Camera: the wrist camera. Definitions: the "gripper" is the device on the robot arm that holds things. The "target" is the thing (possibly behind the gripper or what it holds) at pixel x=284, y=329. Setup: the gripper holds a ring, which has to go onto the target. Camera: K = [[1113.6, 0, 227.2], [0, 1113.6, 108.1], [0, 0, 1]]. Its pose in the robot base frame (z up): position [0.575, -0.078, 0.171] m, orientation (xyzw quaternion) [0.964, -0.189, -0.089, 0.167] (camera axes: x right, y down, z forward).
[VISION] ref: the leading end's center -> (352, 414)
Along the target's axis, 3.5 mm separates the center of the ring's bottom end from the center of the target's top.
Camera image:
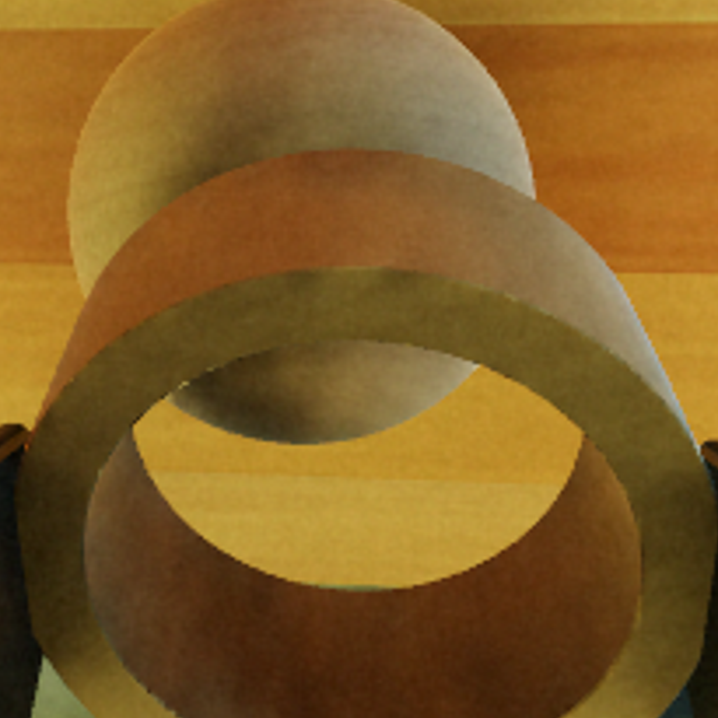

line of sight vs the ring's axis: 37 degrees
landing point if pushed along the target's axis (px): (352, 385)
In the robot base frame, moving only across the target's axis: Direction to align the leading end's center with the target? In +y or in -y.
+y
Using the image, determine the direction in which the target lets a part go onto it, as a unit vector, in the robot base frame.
[0.00, 0.00, -1.00]
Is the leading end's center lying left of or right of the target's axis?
right
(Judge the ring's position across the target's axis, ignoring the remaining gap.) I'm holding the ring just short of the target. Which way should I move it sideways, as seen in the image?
Left.
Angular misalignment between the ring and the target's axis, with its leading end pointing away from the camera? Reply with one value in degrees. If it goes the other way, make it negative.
0
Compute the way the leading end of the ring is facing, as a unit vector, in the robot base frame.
[-0.01, 0.01, -1.00]
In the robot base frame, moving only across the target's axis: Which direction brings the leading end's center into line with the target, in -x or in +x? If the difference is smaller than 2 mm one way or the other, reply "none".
-x
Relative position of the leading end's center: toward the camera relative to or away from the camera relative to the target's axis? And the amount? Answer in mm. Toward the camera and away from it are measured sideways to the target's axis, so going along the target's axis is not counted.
4 mm away
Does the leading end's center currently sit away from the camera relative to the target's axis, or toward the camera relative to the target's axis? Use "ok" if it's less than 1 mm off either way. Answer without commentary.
away
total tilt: 1 degree
